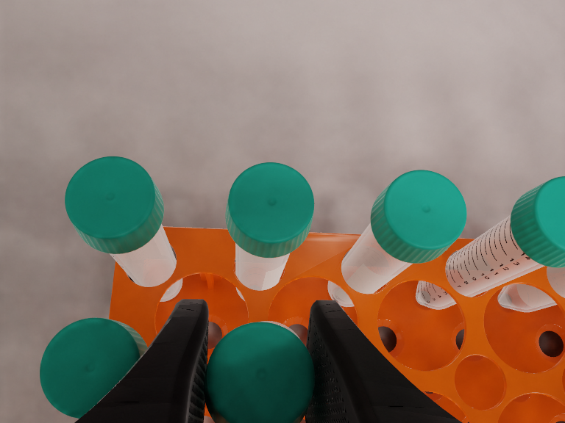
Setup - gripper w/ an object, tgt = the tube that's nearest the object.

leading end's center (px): (258, 386)
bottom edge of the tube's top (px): (267, 402)
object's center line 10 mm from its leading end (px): (260, 375)
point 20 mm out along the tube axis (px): (273, 352)
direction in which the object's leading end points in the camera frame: [-0.09, 0.48, 0.87]
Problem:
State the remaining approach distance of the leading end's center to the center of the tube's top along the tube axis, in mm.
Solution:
Unclear from nearly end-on: probably 1 to 14 mm. A side view would settle it.
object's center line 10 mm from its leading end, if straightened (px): (260, 385)
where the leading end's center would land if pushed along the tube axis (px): (257, 386)
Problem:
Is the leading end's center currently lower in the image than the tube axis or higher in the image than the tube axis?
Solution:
lower
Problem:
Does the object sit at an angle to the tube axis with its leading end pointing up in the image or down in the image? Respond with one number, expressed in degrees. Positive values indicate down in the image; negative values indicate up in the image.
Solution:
+10
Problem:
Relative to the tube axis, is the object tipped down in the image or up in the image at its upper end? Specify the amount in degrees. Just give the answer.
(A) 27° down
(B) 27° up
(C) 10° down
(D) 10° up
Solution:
D
